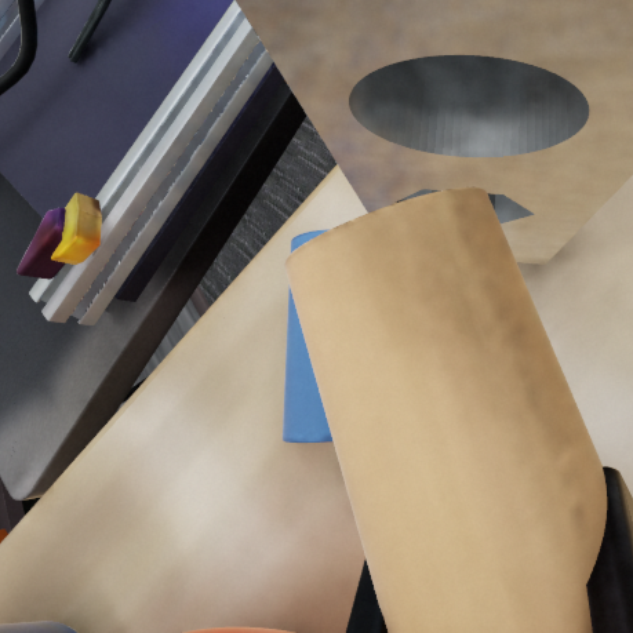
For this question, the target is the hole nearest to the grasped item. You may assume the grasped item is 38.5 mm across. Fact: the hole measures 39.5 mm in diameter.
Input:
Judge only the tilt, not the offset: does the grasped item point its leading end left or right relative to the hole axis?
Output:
left
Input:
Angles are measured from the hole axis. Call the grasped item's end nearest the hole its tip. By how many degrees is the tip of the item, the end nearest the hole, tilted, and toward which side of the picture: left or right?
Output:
25° to the left
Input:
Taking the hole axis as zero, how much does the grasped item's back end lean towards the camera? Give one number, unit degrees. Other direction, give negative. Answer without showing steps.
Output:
-3
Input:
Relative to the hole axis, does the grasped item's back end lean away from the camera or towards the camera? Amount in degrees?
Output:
3° away
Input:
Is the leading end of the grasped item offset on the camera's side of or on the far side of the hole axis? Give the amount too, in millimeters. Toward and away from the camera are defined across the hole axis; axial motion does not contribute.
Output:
13.8 mm to the far side
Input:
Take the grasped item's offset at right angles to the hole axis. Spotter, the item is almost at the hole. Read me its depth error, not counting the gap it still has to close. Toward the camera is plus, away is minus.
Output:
-13.8 mm
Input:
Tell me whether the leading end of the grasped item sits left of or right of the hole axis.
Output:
left
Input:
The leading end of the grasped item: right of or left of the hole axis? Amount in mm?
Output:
11.8 mm left
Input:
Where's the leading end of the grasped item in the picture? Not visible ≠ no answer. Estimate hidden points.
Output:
(387, 228)
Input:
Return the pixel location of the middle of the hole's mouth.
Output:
(465, 116)
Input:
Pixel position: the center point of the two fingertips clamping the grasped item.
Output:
(513, 534)
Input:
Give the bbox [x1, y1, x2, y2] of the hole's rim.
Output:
[349, 55, 589, 157]
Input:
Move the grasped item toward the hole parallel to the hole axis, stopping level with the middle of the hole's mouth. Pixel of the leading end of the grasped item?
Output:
(396, 140)
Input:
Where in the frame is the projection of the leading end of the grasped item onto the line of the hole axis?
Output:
(459, 217)
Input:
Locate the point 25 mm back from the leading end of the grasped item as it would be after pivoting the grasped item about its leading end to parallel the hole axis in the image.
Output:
(370, 381)
